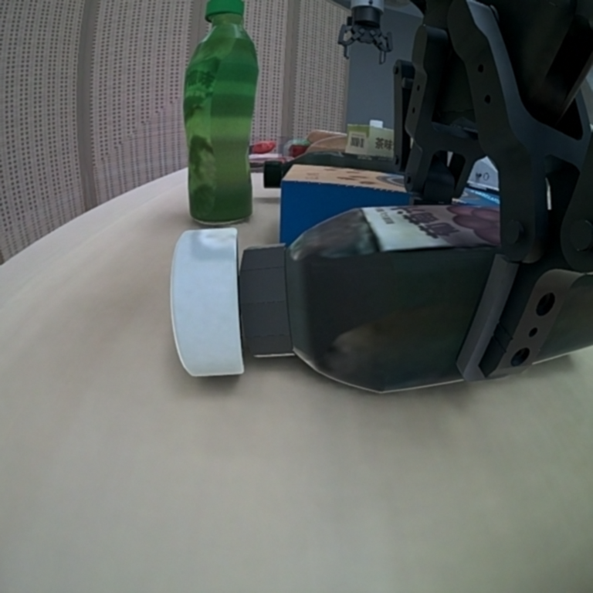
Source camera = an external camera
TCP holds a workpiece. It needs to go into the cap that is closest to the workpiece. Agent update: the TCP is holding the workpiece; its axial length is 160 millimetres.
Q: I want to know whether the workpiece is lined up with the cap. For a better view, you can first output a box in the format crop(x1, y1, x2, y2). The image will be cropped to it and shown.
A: crop(140, 130, 500, 490)
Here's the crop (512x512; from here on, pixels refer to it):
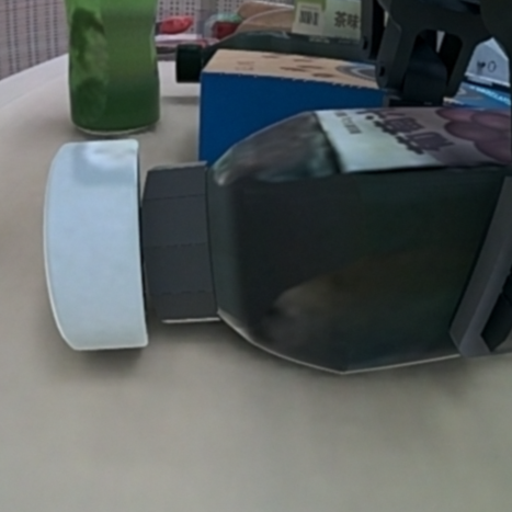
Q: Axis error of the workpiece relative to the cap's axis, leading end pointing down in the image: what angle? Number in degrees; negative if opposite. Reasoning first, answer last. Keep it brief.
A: Leading end at [161, 244]
50 mm back along its center line: [371, 227]
If it were straight, that would be at [354, 234]
The difference has a component of 6.7 px up in the image
At about 4.0 px/mm, that's 6.7 / 4.0 = 1.7 mm
Its rear end leans asin(1.7 / 50) = 2° that way, so its leading end points down in the image
Final answer: 2
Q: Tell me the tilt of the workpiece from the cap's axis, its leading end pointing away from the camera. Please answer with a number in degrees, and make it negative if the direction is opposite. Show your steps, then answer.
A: If it were straight, the workpiece would be seen about 91° from end-on
It's seen about 78° from end-on
Its rear end leans 91 - 78 = 13° closer to the camera, so its leading end points farther from the camera
Final answer: 13
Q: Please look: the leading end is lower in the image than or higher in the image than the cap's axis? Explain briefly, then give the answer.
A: Leading end at [161, 244], cap at [140, 242]
Gap along the axis ≈ 4.5 mm
Pushed straight in, it lands at [142, 245]
Its miss has a component of 3.0 px down in the image
Scale that way ≈ 4.51 px/mm
Offset = 3.0 / 4.51 = 0.7 mm
Final answer: lower
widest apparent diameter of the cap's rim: 186 px
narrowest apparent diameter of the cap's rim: 6 px
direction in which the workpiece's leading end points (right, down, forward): [-0.99, 0.08, 0.05]
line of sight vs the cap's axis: 89°
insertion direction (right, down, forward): [-0.98, 0.05, -0.17]
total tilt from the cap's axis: 13°
